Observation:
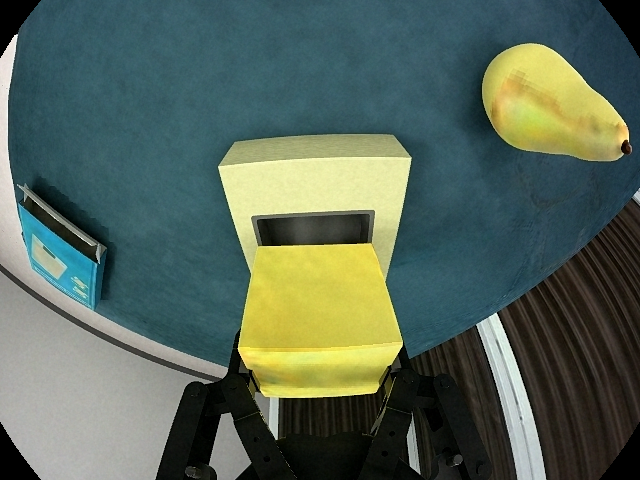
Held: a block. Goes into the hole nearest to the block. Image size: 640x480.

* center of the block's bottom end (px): [316, 282]
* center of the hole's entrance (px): [315, 256]
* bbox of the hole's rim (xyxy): [255, 213, 371, 287]
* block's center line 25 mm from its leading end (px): [317, 311]
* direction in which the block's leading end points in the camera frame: [-0.04, -0.62, 0.78]
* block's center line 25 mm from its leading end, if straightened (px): [317, 313]
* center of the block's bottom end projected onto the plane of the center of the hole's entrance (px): [315, 263]

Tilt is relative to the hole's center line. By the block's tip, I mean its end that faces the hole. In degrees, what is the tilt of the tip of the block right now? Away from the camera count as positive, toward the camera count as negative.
+4°

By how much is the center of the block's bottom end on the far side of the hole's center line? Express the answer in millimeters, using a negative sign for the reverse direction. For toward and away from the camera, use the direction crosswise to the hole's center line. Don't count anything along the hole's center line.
7.9

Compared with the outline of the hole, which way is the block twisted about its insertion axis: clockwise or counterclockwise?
It's twisted clockwise.

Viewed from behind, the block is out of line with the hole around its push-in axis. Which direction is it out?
Clockwise

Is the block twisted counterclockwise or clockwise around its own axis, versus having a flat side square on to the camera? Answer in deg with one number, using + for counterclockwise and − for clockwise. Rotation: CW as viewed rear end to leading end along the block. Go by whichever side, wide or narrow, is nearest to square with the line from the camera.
-1

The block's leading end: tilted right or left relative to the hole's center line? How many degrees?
0 degrees
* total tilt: 4 degrees
